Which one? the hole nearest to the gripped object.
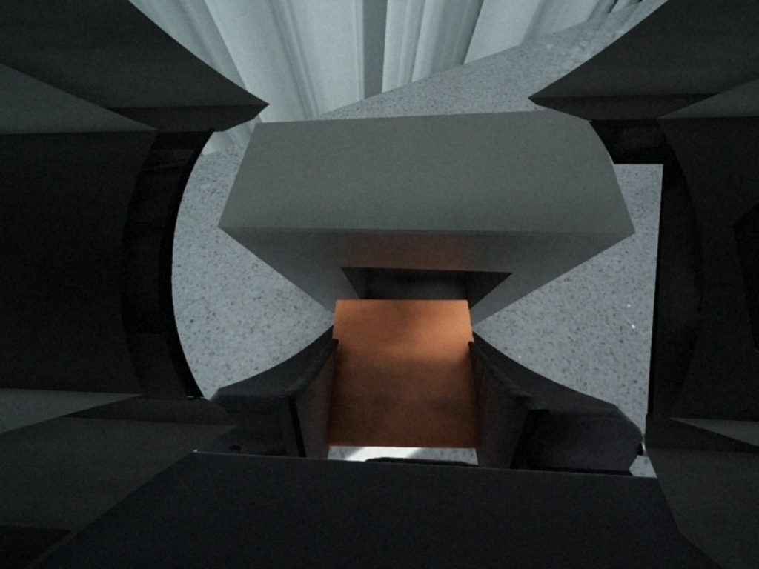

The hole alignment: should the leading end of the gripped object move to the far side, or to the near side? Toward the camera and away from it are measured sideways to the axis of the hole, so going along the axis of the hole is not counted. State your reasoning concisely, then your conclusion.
Leading end at (398, 316), hole at (417, 294)
Gap along the axis ≈ 7.8 mm
Pushed straight in, it lands at (398, 303)
Its miss has a component of 10.7 px to the far side
Scale that way ≈ 0.5 px/mm
Offset = 10.7 / 0.5 = 21.4 mm
Final answer: near side
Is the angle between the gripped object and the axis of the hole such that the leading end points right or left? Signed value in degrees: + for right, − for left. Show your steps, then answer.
Leading end at (398, 316)
50 mm back along its center line: (400, 413)
If it were straight, that would be at (392, 411)
The difference has a component of 7.5 px right
At about 1.97 px/mm, that's 7.5 / 1.97 = 3.8 mm
Its rear end leans asin(3.8 / 50) = 4° that way, so its leading end points left
Final answer: -4
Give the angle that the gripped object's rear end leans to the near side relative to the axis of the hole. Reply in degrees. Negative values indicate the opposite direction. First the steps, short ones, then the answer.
If it were straight, the gripped object would be seen about 78° from end-on
It's seen about 74° from end-on
Its rear end leans 78 - 74 = 4° to the near side, so its leading end points to the far side
Final answer: 4
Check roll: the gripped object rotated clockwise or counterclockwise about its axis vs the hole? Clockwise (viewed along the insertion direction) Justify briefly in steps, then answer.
Across its leading end, its midline runs from (345, 316) to (451, 317)
Matched to the hole, that would run from (346, 317) to (451, 315)
So it's rolled about 4° clockwise
Final answer: clockwise
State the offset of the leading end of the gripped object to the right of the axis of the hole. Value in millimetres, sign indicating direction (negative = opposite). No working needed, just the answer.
-10.2
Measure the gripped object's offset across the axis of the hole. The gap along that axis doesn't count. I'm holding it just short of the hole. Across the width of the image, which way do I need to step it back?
To the right.
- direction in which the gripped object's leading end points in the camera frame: [0.01, -0.91, 0.41]
